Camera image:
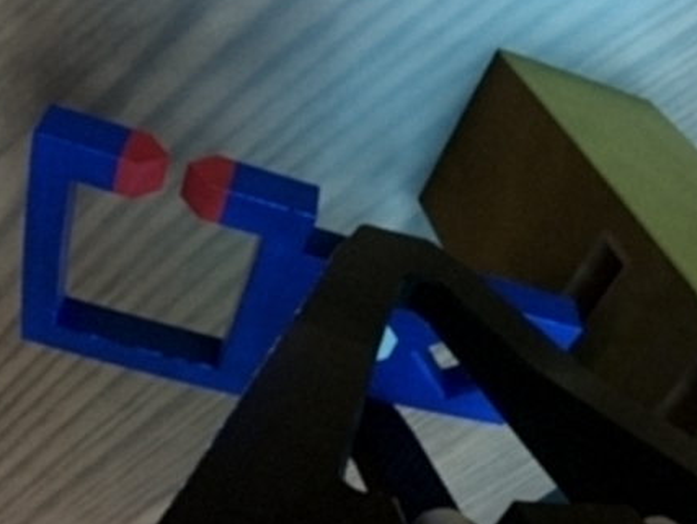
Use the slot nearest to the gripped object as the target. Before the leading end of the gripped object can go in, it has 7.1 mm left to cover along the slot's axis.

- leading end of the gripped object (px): (537, 366)
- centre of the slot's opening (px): (571, 311)
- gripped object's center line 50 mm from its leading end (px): (252, 296)
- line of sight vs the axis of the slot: 48.4 degrees
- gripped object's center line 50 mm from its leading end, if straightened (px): (258, 354)
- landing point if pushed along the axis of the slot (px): (567, 367)
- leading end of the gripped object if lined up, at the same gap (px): (540, 308)
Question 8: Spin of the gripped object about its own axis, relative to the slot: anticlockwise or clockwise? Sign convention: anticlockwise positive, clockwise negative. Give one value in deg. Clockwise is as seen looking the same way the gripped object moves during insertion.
-6.0
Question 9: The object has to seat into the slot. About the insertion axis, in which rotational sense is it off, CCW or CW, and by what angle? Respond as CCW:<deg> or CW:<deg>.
CW:6.0
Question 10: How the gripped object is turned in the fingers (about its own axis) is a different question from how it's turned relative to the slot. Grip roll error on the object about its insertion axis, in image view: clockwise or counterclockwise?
clockwise
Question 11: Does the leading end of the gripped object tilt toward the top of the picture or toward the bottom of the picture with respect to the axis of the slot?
down
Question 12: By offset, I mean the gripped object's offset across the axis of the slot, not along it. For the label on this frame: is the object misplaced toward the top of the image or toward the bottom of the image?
Bottom
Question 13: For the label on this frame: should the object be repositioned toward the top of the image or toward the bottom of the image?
Top
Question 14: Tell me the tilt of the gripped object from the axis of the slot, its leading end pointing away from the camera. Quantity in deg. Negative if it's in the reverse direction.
-11.5
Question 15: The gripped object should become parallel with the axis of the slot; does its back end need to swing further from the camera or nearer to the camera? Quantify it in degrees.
nearer, 11.5 degrees
